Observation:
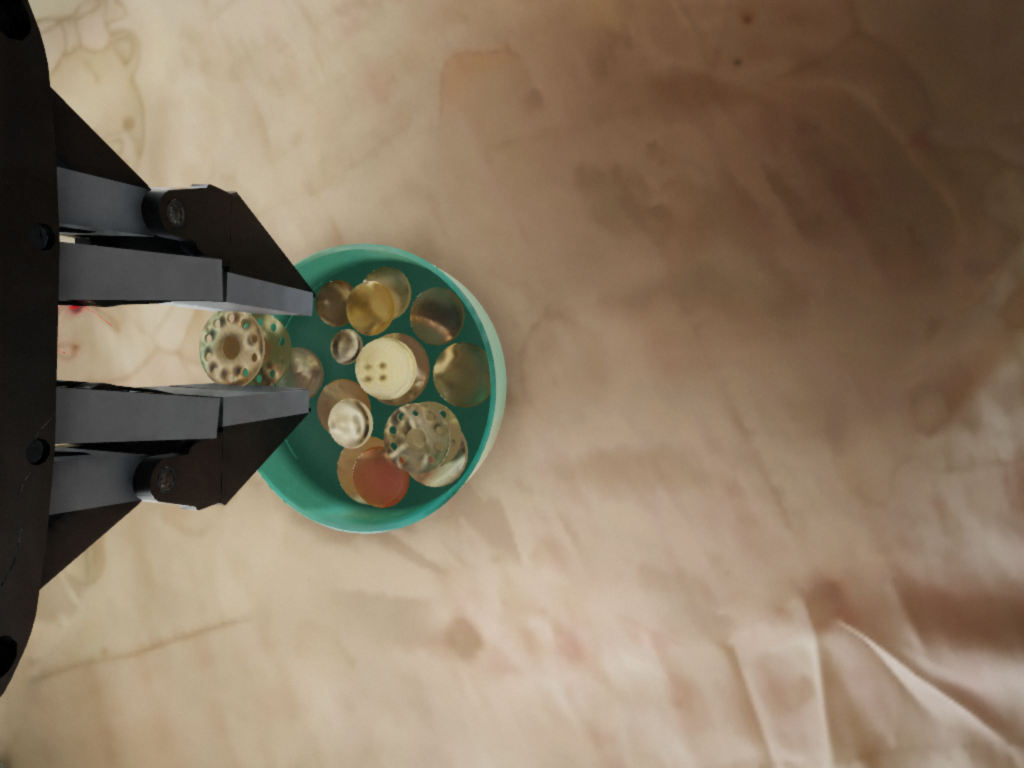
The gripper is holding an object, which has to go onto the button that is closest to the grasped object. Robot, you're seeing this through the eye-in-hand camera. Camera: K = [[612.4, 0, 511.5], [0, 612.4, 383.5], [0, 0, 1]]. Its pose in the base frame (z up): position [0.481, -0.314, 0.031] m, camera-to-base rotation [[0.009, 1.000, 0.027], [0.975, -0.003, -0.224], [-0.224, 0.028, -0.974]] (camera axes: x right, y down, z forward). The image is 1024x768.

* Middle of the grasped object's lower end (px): (260, 350)
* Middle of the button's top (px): (296, 374)
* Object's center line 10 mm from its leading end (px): (234, 349)
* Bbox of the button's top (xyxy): [272, 347, 320, 401]
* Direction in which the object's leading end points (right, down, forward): [0.30, -0.02, 0.96]
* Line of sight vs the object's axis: 39°
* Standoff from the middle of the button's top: 30 mm
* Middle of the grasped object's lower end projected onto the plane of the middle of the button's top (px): (318, 352)
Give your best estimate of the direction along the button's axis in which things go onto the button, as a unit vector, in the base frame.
[0.00, 0.00, -1.00]
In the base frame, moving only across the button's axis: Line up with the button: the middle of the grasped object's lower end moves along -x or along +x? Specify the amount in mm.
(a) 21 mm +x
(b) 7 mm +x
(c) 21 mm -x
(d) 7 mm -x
b
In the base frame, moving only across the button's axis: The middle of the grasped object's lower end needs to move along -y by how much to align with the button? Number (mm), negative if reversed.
+8
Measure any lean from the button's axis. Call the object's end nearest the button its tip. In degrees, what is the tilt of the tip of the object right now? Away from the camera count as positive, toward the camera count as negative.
-4°
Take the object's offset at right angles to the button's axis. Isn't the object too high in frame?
Yes
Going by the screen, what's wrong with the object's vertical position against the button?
It's high
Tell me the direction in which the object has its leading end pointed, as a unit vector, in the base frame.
[0.00, 0.07, -1.00]
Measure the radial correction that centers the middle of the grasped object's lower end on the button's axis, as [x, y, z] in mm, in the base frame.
[6.9, -8.2, 0.0]
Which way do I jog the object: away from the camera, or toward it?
away
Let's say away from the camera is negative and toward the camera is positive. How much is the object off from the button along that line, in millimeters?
+8 mm
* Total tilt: 4°
